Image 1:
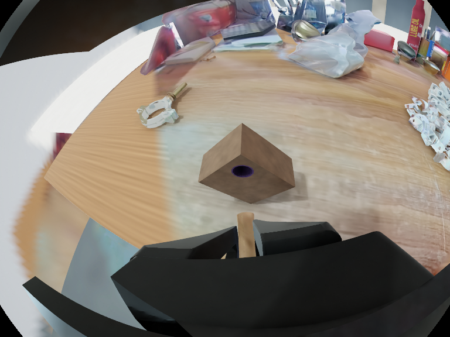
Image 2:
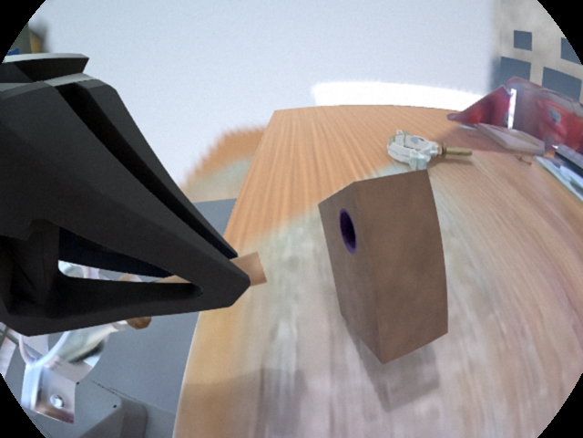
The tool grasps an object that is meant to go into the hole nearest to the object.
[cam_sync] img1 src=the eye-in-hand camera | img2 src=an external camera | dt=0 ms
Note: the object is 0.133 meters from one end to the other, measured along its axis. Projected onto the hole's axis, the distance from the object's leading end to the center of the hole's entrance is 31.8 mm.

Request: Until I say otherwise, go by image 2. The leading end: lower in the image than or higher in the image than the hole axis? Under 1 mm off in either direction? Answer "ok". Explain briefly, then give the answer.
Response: Leading end at (262, 266), hole at (347, 231)
Gap along the axis ≈ 31.8 mm
Pushed straight in, it lands at (349, 245)
Its miss has a component of 14.5 px toward the bottom of the picture
Scale that way ≈ 2.79 px/mm
Offset = 14.5 / 2.79 = 5.2 mm
So: lower
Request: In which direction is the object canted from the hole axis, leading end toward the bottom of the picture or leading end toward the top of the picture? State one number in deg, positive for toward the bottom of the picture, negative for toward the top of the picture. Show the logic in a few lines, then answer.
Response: Leading end at (262, 266)
10 mm back along its center line: (235, 274)
If it were straight, that would be at (234, 272)
The difference has a component of 2.5 px toward the bottom of the picture
At about 2.87 px/mm, that's 2.5 / 2.87 = 0.9 mm
Its rear end leans asin(0.9 / 10) = 5° that way, so its leading end points toward the top of the picture
So: -5
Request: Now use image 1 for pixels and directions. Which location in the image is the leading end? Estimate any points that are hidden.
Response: (245, 215)
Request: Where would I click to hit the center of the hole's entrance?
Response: (242, 171)
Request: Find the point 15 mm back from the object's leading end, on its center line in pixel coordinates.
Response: (246, 236)
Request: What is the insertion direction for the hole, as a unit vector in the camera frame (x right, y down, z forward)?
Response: [0.09, -0.83, 0.55]
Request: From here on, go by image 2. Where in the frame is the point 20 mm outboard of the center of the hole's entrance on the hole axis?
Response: (292, 244)
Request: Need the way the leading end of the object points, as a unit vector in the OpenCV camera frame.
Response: [0.94, -0.29, 0.17]
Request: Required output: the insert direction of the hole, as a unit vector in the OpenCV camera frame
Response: [0.97, -0.21, 0.08]
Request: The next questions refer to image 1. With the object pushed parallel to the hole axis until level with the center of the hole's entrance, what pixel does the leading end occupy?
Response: (247, 174)
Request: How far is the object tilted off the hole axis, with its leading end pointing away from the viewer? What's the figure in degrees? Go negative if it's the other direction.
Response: 1
